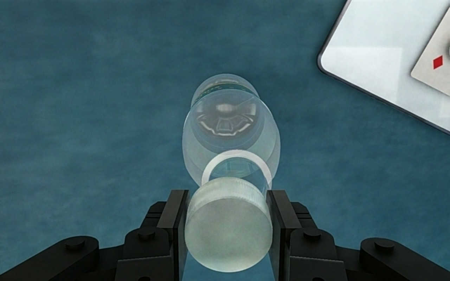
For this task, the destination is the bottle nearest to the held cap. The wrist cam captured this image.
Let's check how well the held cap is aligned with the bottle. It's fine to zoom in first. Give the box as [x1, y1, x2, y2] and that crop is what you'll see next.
[130, 120, 290, 280]
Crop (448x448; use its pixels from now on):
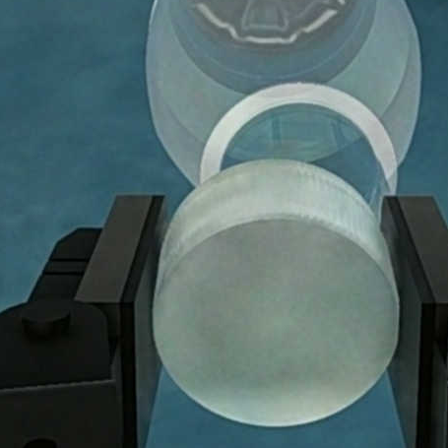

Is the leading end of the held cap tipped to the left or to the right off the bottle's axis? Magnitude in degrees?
1° right

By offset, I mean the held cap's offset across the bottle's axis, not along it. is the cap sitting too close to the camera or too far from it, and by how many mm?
too far from the camera, 2 mm

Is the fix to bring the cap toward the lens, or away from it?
Toward the lens, 2 mm.

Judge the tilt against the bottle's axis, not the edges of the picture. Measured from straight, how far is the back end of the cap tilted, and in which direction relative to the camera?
6°, away from the camera
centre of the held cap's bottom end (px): [273, 257]
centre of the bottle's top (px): [304, 220]
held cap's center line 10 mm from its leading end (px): [275, 298]
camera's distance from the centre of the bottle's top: 15.9 cm
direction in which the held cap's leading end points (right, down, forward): [-0.01, -0.35, 0.94]
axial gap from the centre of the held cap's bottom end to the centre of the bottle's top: 6 mm
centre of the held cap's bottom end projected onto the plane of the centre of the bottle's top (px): [272, 239]
